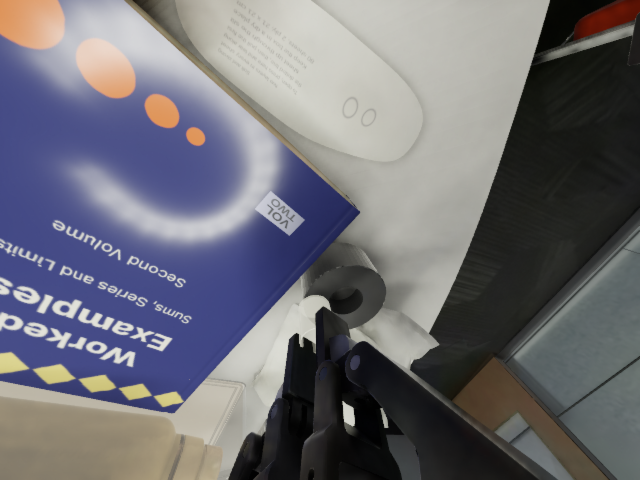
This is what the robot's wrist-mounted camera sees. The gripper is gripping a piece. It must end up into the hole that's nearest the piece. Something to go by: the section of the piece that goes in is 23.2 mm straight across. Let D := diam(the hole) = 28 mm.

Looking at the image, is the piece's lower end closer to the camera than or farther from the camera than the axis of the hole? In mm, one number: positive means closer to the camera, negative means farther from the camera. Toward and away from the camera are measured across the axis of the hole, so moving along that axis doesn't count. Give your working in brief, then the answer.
Leading end at [314, 306], hole at [345, 301]
Gap along the axis ≈ 7.4 mm
Pushed straight in, it lands at [312, 299]
Its miss has a component of 10.4 px closer to the camera
Scale that way ≈ 0.97 px/mm
Offset = 10.4 / 0.97 = 10.7 mm
=> 10.7

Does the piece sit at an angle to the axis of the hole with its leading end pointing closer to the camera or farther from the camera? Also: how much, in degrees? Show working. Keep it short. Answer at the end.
Leading end at [314, 306]
10 mm back along its center line: [315, 317]
If it were straight, that would be at [315, 316]
The difference has a component of 0.1 px farther from the camera
At about 1.06 px/mm, that's 0.1 / 1.06 = 0.1 mm
Its rear end leans asin(0.1 / 10) = 1° that way, so its leading end points closer to the camera
=> 1 degree closer

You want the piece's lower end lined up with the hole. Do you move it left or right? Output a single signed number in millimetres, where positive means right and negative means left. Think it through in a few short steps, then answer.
Leading end at [314, 306], hole at [345, 301]
Gap along the axis ≈ 7.4 mm
Pushed straight in, it lands at [312, 299]
Its miss has a component of 31.4 px left
Scale that way ≈ 1.29 px/mm
Offset = 31.4 / 1.29 = 24.3 mm
=> 24.3

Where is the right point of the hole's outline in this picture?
[362, 296]

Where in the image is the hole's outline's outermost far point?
[348, 313]

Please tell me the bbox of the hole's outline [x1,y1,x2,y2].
[328, 286, 363, 314]

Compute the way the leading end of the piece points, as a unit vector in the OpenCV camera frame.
[-0.12, -0.45, 0.89]

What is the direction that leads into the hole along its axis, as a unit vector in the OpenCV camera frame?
[-0.14, -0.44, 0.89]
